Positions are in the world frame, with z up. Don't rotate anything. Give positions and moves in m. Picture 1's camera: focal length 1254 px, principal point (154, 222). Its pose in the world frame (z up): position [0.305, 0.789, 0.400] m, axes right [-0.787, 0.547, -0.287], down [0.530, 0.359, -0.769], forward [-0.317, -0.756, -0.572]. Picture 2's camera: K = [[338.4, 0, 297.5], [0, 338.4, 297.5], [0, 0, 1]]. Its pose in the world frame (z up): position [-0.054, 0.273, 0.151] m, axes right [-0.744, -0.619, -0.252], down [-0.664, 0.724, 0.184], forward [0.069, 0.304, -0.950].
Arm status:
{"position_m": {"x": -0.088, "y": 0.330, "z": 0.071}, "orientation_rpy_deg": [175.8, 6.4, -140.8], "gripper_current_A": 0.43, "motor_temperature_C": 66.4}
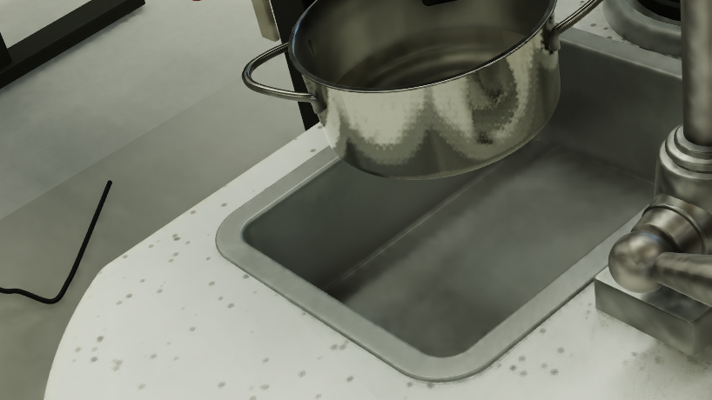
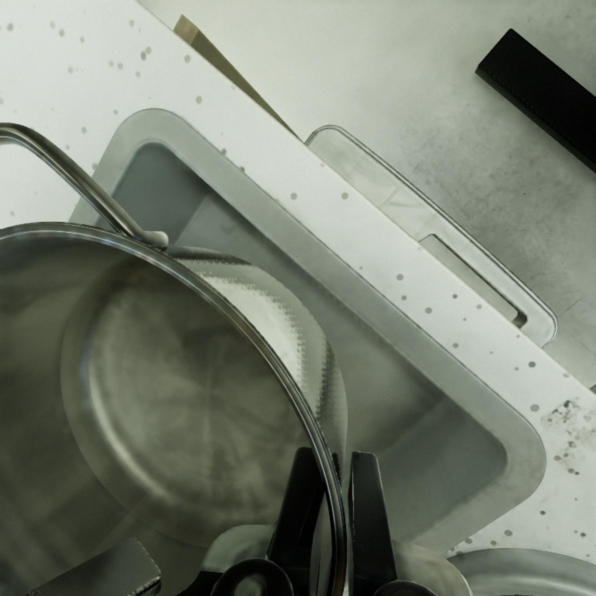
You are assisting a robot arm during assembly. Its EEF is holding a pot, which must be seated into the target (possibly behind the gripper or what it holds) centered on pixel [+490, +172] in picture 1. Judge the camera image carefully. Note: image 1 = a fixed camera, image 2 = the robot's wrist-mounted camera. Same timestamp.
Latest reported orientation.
[175.8, 6.4, -140.8]
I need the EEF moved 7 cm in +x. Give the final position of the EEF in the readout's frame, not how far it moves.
{"x": -0.018, "y": 0.330, "z": 0.071}
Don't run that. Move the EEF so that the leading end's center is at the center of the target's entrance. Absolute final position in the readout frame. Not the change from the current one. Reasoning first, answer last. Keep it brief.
Now at {"x": -0.088, "y": 0.330, "z": 0.071}
Move by {"x": -0.007, "y": 0.021, "z": -0.032}
x: -0.088 - 0.007 = -0.095
y: 0.330 + 0.021 = 0.351
z: 0.071 - 0.032 = 0.039
Answer: {"x": -0.095, "y": 0.351, "z": 0.039}
